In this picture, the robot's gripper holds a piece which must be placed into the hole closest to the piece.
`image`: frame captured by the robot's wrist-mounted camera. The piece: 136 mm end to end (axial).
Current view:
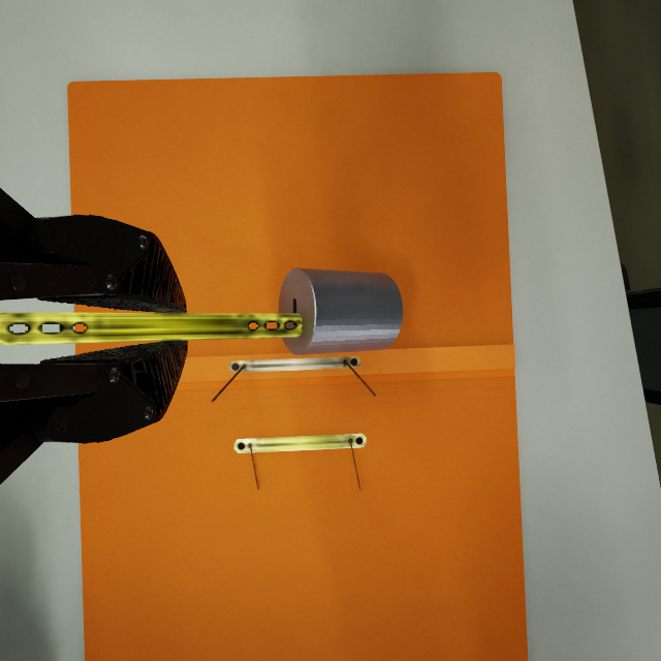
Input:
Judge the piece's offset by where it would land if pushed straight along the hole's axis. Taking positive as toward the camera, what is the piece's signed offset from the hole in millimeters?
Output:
+10 mm
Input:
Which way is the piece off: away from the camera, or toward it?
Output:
toward
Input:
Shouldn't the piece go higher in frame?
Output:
Yes
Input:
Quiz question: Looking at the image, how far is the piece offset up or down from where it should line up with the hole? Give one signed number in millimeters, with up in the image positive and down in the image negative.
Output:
-8 mm
